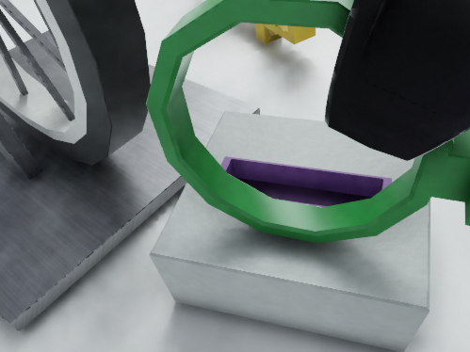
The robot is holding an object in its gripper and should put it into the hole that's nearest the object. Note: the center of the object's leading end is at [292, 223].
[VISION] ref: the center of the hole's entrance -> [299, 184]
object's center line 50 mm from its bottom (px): [291, 93]
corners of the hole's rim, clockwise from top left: [231, 158], [383, 178], [379, 214], [217, 189]
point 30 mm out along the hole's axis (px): [299, 118]
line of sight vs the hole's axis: 44°
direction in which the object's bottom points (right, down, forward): [0.07, 0.60, 0.80]
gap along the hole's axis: 0.0033 m
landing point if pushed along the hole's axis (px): [293, 229]
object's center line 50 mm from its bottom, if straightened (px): [290, 92]
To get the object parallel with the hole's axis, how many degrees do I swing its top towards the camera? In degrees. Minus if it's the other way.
-1
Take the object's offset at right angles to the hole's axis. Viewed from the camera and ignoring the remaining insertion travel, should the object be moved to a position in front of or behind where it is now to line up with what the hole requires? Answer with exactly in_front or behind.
behind
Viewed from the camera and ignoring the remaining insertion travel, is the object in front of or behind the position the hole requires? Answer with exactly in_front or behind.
in_front
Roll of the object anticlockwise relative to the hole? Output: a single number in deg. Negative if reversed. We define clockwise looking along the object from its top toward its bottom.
-2
